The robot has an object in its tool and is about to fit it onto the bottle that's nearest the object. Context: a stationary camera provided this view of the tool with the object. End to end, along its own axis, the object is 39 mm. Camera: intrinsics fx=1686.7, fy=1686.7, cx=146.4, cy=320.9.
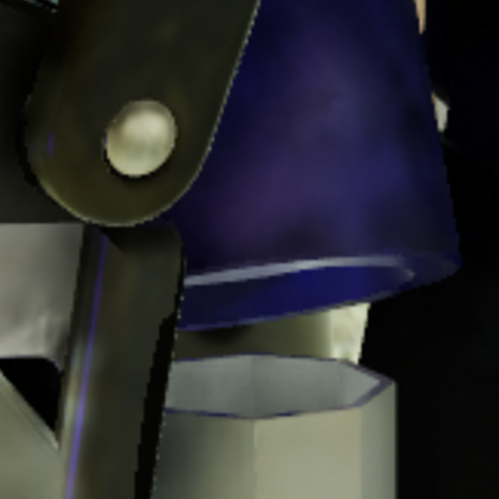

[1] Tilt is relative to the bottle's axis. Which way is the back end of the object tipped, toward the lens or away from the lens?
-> Away from the lens

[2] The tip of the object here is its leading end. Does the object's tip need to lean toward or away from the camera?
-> It needs to lean away from the camera.

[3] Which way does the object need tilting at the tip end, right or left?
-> Left

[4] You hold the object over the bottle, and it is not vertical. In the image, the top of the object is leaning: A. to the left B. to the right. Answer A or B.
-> A

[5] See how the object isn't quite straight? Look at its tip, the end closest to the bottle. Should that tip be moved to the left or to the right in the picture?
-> Left
